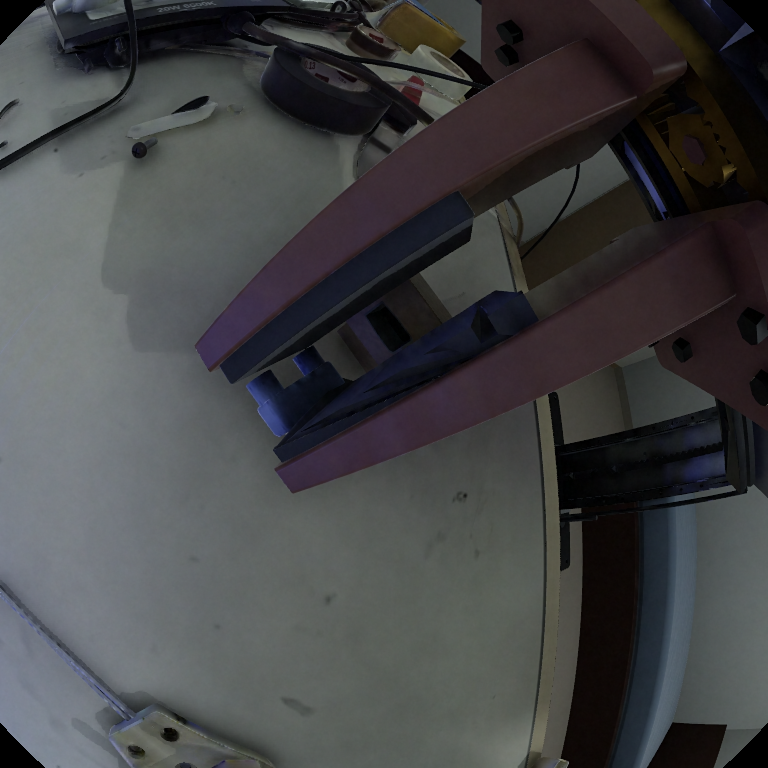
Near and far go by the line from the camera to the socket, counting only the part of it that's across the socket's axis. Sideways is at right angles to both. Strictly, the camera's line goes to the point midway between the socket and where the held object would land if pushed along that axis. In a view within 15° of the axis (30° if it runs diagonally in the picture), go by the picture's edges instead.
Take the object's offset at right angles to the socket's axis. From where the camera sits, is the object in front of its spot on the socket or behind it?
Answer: behind
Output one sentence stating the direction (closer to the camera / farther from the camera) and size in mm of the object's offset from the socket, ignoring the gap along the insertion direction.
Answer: The object is 8.2 mm farther from the camera.
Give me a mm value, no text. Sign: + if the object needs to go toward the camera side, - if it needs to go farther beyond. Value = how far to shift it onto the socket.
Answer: 8.2
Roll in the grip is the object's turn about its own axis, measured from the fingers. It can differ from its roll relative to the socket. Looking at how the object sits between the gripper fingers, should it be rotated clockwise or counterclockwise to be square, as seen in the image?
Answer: Clockwise
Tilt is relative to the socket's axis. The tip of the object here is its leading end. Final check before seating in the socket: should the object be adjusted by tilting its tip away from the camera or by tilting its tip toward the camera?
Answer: It should be adjusted by tilting its tip 7° away from the camera.
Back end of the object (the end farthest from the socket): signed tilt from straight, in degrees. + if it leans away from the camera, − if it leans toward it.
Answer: 7°
